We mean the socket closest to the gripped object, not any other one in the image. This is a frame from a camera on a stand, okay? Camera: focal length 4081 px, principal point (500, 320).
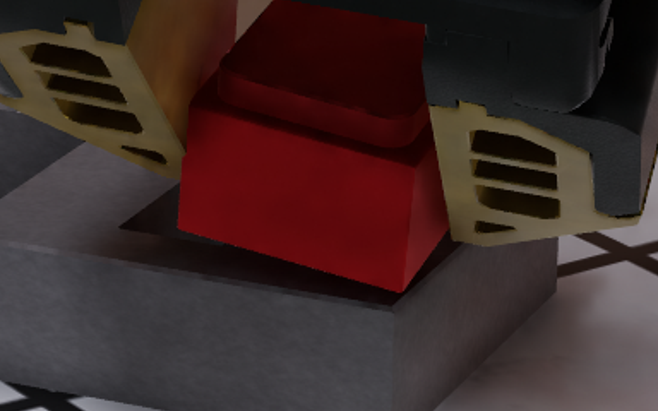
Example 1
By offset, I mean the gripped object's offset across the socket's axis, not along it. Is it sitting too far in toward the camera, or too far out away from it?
Too far in toward the camera
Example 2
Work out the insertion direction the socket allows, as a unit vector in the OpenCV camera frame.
[-0.03, 0.93, 0.37]
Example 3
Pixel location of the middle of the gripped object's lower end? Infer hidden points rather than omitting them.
(333, 203)
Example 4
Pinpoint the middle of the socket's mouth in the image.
(296, 206)
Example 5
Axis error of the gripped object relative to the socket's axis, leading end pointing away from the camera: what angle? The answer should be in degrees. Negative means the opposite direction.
13
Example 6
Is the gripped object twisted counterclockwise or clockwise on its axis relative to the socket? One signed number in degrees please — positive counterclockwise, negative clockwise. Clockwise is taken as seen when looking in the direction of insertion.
2
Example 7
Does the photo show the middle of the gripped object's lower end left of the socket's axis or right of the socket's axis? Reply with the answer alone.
Right
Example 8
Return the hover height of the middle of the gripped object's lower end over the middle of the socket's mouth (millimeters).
7.1 mm
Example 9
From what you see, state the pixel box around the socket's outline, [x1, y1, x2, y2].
[116, 146, 469, 270]
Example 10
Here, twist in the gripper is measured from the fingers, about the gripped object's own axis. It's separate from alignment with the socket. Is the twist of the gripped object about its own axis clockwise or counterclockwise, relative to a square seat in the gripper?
Clockwise
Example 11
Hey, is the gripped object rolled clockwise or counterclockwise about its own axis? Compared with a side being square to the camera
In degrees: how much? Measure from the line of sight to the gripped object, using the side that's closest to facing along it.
Clockwise, 19°
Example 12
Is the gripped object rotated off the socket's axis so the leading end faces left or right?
Left
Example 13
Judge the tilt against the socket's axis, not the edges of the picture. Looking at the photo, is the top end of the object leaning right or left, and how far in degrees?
Right, 3°
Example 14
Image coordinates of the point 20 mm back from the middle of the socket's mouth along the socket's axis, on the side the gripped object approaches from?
(298, 67)
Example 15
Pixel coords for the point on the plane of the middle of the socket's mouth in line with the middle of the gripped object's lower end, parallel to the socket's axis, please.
(332, 253)
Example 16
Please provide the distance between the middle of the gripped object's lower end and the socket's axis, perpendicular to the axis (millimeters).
18.5 mm
